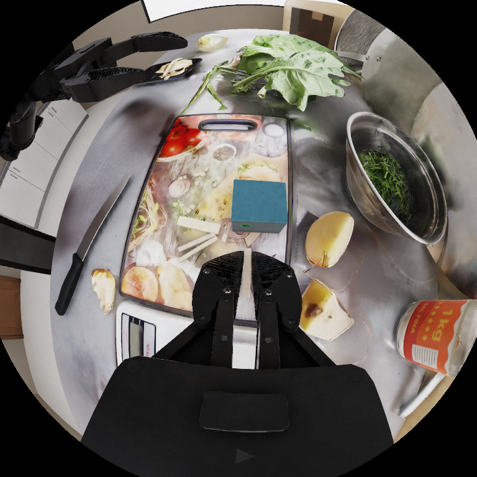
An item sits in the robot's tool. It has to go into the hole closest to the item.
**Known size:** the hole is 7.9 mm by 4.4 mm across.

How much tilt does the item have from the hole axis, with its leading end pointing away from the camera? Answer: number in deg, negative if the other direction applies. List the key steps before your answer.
If it were straight, the item would be seen about 79° from end-on
It's seen about 79° from end-on
Its back end leans 79 - 79 = 0°
Answer: 0
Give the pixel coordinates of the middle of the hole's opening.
(246, 225)
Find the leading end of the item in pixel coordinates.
(248, 248)
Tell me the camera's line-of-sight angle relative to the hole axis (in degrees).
72
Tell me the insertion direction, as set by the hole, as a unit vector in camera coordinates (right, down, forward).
[0.05, -0.97, 0.24]
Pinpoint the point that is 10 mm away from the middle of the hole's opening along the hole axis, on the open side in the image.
(245, 235)
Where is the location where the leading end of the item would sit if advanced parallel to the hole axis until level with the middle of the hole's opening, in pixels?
(249, 225)
